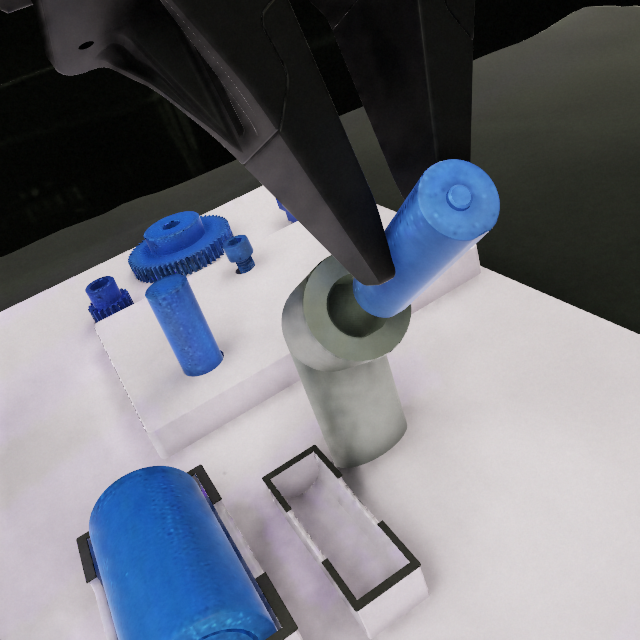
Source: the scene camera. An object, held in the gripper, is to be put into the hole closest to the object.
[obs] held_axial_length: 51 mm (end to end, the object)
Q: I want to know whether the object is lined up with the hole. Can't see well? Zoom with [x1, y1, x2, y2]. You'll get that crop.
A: [290, 120, 560, 390]
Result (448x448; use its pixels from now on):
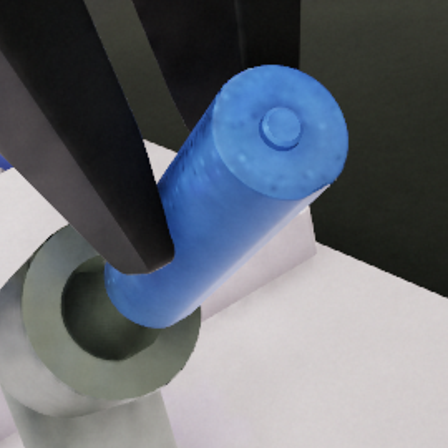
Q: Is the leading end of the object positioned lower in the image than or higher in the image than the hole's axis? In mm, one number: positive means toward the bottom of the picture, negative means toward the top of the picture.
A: -3.3
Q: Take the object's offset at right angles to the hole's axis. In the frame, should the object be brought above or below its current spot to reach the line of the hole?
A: Below
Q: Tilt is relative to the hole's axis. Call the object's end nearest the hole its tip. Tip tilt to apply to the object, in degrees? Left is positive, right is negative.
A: +3°
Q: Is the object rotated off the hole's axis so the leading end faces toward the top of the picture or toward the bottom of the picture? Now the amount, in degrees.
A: down, 5 deg
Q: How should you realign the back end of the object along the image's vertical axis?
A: Tilt it down
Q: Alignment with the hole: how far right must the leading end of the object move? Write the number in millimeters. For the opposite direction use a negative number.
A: -4.7
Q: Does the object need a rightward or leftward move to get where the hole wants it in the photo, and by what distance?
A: Leftward, 4.7 mm
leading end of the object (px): (152, 280)
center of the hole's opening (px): (113, 306)
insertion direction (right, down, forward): [-0.23, 0.16, 0.96]
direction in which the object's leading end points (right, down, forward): [-0.17, 0.25, 0.95]
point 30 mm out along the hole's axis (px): (185, 261)
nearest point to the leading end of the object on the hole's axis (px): (121, 301)
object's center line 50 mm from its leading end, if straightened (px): (316, 176)
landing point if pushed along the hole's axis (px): (143, 285)
